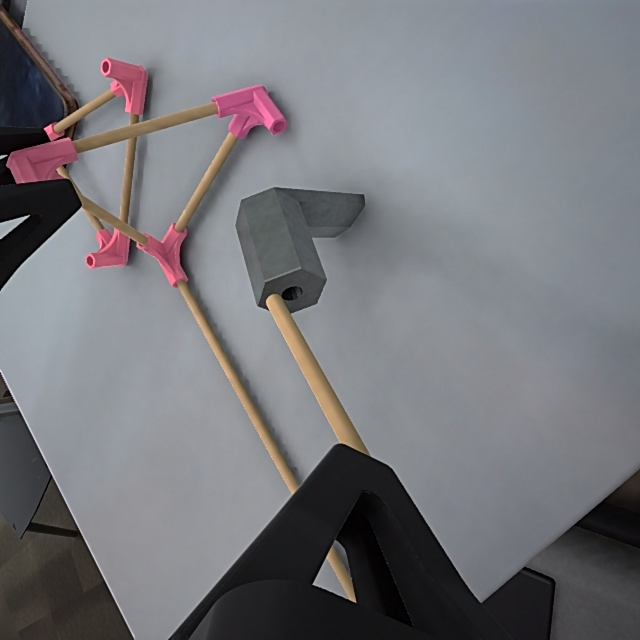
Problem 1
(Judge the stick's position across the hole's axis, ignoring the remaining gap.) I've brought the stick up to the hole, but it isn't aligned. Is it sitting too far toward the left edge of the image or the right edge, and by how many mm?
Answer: The left edge, 6.0 mm
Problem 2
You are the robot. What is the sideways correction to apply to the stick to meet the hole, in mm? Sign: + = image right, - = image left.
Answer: +6.0 mm
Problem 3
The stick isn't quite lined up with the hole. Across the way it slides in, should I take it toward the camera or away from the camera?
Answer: away
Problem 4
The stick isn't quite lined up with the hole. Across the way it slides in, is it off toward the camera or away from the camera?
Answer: toward
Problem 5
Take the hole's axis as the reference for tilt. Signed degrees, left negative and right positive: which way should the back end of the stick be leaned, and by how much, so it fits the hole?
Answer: -9°
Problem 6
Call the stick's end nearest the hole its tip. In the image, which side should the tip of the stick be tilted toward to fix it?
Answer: Right
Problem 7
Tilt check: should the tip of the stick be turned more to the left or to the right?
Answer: right
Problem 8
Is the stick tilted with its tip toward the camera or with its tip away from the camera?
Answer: It's tilted 10° with its tip away from the camera.
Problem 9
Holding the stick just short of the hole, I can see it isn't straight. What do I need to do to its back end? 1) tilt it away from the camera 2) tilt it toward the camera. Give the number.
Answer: 1
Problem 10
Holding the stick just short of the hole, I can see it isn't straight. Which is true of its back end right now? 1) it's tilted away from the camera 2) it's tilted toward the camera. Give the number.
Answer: 2
